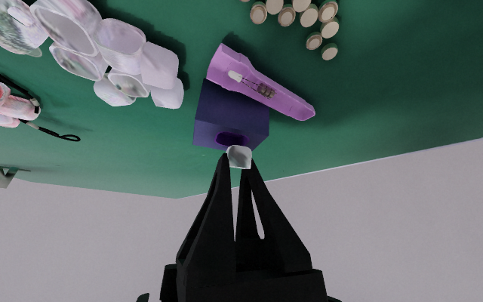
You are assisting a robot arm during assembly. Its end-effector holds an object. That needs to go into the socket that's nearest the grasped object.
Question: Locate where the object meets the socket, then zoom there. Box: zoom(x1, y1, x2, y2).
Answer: zoom(180, 100, 280, 200)
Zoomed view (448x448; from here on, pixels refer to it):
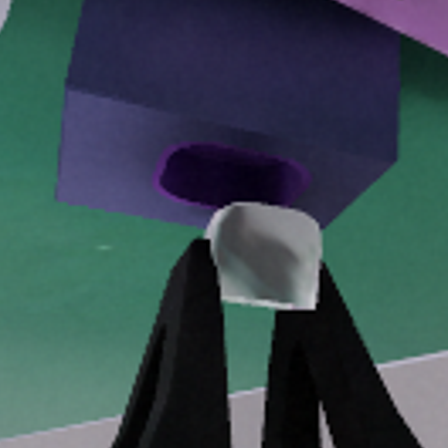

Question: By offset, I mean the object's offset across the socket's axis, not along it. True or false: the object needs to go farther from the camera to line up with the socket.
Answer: False

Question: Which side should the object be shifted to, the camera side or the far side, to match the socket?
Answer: The camera side, 6.1 mm.

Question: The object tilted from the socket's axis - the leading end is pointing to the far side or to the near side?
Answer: near side

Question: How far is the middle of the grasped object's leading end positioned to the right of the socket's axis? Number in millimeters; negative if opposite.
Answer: +6.9

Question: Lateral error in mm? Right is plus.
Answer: 6.9 mm
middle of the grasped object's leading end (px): (266, 212)
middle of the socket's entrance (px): (229, 182)
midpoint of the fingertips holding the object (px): (248, 260)
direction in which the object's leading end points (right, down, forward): [0.13, -0.98, 0.16]
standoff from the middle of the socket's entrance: 2.4 mm
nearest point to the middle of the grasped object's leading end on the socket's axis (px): (228, 194)
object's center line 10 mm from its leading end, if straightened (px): (261, 263)
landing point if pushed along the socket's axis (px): (267, 200)
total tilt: 14 degrees
